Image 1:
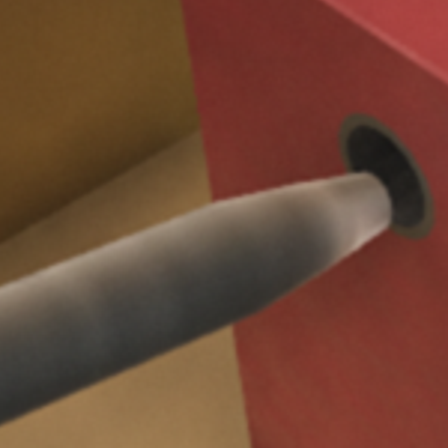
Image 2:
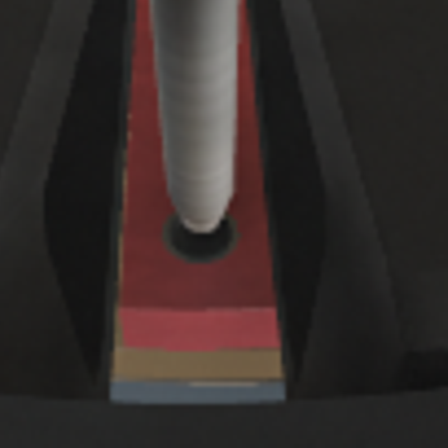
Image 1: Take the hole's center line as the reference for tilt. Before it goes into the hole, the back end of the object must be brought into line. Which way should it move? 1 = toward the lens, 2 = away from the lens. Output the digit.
2
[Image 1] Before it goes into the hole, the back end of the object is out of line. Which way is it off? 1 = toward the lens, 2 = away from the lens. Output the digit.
1
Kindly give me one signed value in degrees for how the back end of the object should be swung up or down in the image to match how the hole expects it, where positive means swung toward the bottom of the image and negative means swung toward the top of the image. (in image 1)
+8°
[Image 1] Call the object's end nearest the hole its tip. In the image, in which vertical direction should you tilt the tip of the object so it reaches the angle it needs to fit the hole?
Up
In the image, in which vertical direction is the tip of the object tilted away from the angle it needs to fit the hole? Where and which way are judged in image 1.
Down
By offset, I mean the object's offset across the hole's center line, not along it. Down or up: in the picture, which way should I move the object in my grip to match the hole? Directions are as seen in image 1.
up
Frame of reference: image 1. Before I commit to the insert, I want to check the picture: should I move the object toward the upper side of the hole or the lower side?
Move it toward the upper side in the picture.
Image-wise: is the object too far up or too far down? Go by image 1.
Too far down
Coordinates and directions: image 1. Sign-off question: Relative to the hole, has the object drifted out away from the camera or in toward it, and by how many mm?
Out away from the camera, 1.9 mm
